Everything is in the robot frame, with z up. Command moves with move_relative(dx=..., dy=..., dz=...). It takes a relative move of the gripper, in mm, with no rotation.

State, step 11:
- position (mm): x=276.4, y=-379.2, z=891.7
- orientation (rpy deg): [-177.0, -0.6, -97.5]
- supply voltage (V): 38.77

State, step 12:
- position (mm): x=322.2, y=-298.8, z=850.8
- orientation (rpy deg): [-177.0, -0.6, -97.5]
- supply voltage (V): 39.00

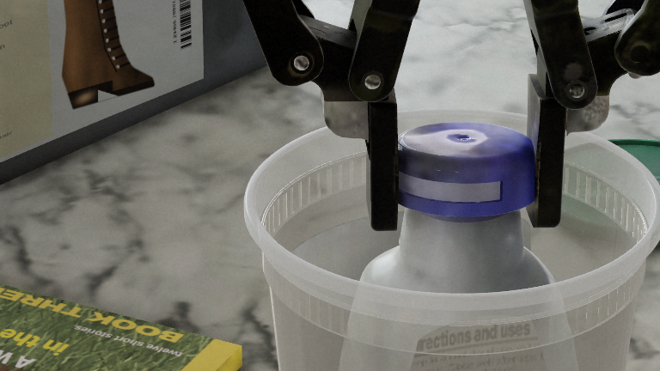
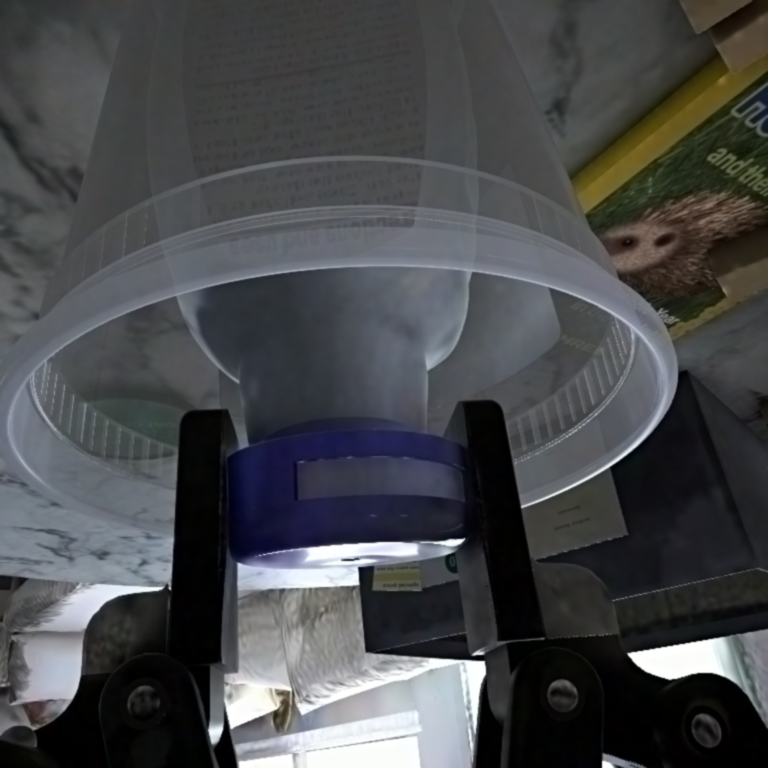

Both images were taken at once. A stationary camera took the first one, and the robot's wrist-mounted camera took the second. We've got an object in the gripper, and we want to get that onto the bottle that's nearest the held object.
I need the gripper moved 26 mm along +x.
move_relative(dx=26.0, dy=0.0, dz=0.0)
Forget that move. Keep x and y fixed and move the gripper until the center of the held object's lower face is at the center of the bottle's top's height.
move_relative(dx=0.0, dy=0.0, dz=-3.6)
